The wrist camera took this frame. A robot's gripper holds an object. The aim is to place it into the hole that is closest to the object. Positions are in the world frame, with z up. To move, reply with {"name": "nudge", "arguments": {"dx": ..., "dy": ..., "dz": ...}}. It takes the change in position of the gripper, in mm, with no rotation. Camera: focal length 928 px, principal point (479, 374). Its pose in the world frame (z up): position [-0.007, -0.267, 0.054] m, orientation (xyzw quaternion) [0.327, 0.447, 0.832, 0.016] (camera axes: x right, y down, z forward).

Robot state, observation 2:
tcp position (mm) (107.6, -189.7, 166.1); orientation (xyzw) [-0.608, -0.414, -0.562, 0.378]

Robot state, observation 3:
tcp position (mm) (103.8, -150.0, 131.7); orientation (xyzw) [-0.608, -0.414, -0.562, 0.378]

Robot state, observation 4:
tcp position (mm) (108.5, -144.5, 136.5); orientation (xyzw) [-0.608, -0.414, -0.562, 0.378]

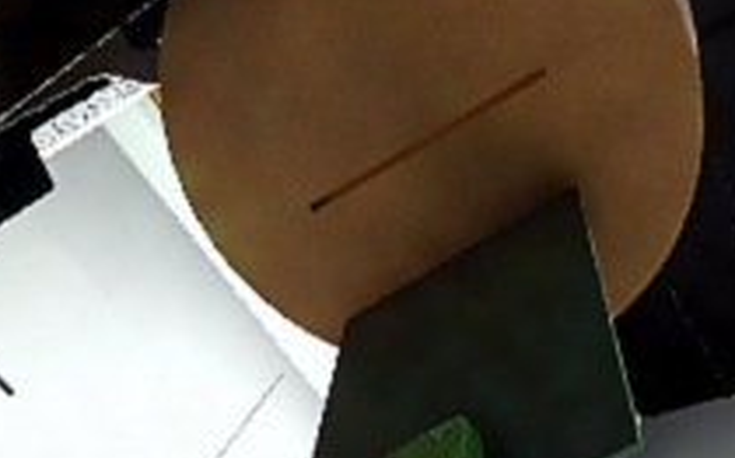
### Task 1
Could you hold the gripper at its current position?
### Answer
{"name": "nudge", "arguments": {"dx": 0.0, "dy": 0.0, "dz": 0.0}}
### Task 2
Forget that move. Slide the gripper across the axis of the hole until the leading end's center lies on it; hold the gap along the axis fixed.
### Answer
{"name": "nudge", "arguments": {"dx": -7.0, "dy": 1.3, "dz": -32.0}}
